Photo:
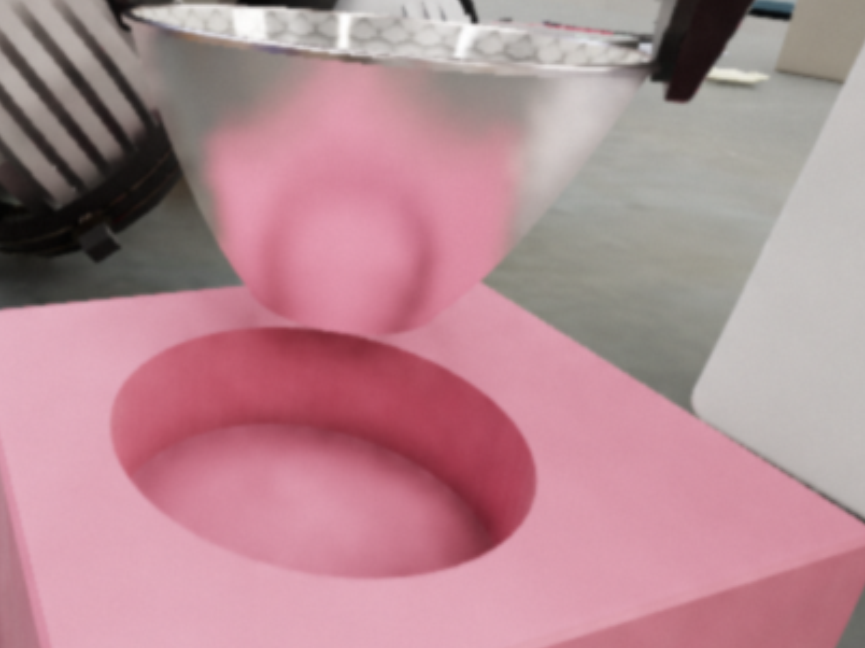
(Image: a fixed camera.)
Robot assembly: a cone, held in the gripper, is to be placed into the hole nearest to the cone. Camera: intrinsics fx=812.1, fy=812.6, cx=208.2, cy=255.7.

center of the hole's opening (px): (318,423)
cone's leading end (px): (341,293)
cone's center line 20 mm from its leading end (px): (358,172)
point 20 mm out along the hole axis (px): (337,283)
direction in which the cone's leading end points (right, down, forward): [-0.07, 0.94, 0.35]
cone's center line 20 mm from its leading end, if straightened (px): (358,173)
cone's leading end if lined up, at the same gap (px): (323,385)
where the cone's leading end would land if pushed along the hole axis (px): (336,326)
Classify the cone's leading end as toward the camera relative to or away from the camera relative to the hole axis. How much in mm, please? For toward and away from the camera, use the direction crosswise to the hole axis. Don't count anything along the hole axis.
away, 29 mm
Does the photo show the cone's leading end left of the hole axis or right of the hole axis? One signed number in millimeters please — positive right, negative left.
+1
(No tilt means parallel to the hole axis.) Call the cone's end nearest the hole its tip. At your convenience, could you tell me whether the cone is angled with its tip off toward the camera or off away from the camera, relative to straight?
Toward
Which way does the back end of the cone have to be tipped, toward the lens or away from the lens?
Toward the lens
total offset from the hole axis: 29 mm
